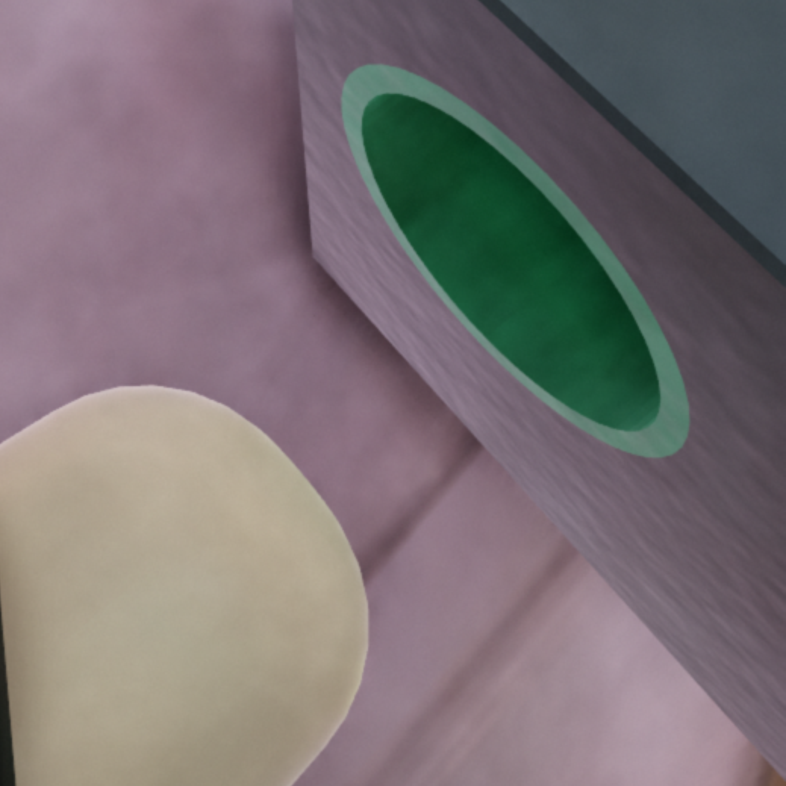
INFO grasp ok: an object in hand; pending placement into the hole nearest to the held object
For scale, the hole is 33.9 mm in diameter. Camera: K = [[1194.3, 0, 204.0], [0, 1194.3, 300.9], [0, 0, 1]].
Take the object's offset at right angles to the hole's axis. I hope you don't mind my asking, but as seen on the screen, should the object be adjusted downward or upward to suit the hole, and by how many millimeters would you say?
Upward, 3.1 mm
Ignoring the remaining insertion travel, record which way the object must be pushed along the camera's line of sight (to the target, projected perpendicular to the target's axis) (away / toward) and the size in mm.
Away, 1.9 mm
